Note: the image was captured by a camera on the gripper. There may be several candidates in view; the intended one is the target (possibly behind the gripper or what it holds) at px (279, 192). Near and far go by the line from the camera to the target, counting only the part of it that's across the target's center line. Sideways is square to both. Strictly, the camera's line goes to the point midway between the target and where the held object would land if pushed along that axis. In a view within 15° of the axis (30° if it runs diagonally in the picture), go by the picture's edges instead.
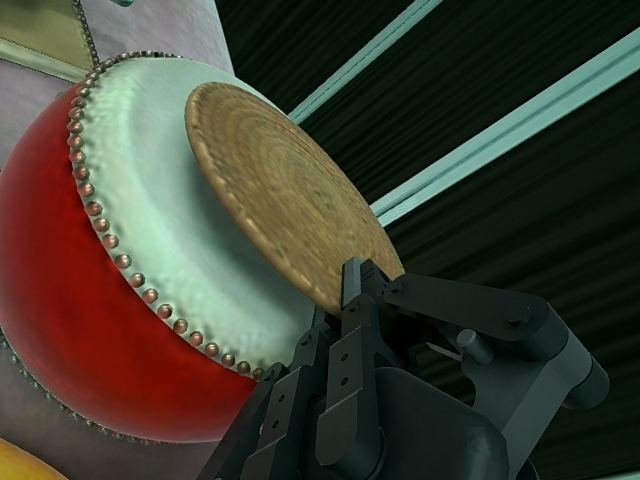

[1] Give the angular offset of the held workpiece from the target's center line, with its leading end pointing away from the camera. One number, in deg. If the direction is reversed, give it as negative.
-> -7

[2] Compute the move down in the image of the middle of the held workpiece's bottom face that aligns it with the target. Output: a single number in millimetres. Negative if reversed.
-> -14.2

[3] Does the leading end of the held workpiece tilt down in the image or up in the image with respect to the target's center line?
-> down

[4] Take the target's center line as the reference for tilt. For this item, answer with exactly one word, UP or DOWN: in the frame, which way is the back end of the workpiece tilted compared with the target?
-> UP

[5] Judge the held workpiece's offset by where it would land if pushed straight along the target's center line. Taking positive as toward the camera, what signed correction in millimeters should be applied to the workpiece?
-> -20.3 mm
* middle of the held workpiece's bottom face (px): [310, 201]
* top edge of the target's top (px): [175, 56]
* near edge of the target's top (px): [182, 258]
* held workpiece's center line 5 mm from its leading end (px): [317, 195]
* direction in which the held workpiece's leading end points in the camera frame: [-0.73, 0.58, 0.37]

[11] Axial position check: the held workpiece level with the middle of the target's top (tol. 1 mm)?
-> no
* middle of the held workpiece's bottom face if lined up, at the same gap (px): [307, 171]
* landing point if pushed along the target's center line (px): [281, 223]
